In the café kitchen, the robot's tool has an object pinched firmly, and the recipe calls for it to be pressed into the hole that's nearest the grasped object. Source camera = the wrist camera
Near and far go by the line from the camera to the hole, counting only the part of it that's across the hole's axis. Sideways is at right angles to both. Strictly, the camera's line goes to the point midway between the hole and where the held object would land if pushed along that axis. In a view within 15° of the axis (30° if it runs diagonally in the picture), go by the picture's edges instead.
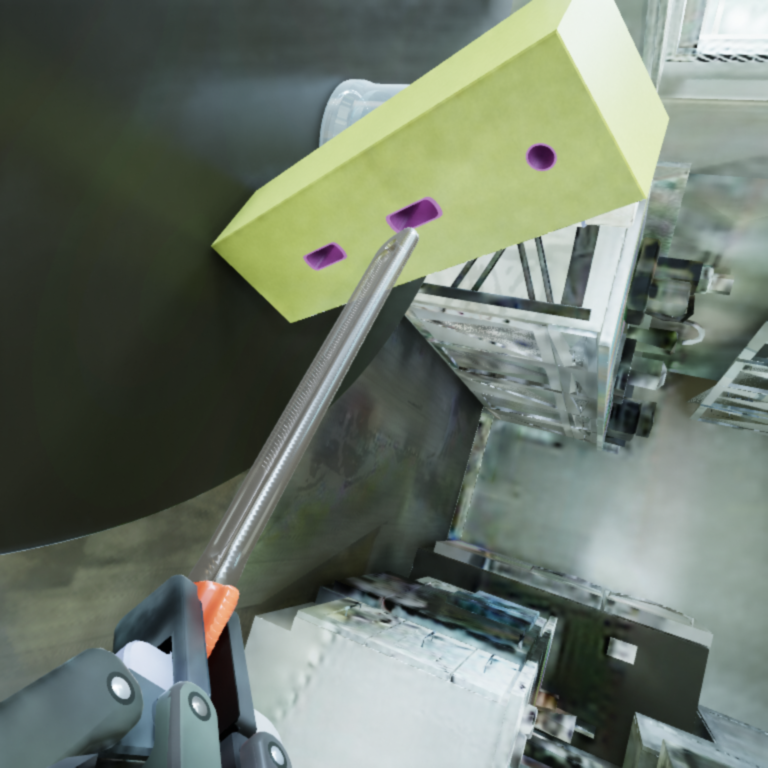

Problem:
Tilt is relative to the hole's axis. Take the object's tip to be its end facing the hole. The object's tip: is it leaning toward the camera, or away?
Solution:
away
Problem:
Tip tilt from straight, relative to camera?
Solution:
10° away from the camera.
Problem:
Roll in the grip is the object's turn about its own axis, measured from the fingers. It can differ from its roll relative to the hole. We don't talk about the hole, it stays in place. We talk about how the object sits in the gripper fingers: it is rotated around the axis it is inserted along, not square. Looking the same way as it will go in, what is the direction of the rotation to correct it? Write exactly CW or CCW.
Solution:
CW
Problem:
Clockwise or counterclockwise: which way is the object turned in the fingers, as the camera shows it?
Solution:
counterclockwise
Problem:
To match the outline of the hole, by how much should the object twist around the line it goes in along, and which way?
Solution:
Clockwise, 4°.
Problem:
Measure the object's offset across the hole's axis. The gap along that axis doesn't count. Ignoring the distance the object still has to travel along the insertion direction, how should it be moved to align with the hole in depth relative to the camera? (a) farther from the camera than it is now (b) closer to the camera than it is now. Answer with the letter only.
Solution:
b
